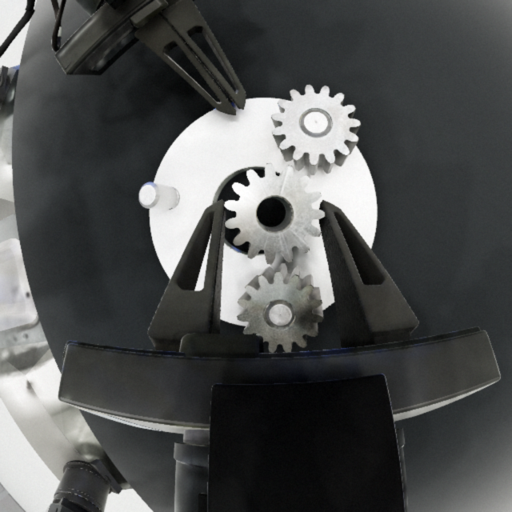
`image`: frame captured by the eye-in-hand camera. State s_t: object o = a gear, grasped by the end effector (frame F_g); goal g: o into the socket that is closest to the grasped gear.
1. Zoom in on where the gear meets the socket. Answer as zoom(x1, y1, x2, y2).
zoom(170, 80, 430, 340)
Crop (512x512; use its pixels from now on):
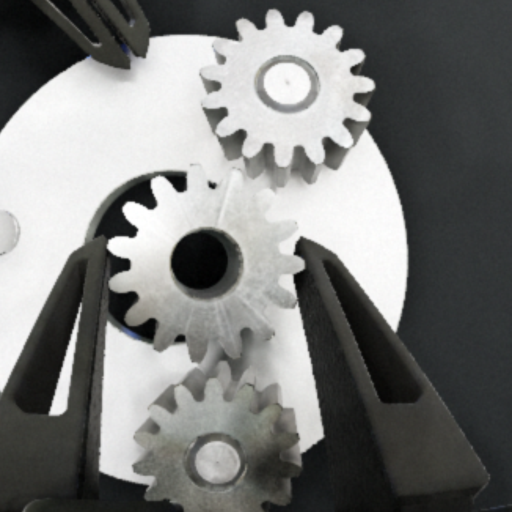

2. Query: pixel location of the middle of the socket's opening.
[165, 257]

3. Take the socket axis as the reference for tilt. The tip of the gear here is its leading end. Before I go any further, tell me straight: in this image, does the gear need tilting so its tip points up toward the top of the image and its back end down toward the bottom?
No

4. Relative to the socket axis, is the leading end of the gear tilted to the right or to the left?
Left

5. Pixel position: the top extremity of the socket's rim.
[165, 169]

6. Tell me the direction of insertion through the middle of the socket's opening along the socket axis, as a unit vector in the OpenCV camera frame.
[0.20, -0.12, 0.97]

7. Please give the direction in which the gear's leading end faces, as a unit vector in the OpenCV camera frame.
[0.00, -0.19, 0.98]

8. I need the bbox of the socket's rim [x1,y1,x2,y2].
[82, 170, 254, 344]

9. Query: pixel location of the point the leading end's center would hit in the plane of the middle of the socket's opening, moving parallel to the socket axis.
[204, 262]

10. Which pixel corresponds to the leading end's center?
[199, 260]

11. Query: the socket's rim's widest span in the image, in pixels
175 px

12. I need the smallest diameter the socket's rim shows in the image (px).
171 px

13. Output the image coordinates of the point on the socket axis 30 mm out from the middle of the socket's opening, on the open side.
[137, 251]

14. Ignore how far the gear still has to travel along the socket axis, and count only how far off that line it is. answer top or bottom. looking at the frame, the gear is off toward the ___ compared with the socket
bottom

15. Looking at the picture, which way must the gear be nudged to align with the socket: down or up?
Up

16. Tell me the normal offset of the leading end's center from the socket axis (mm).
11.4 mm
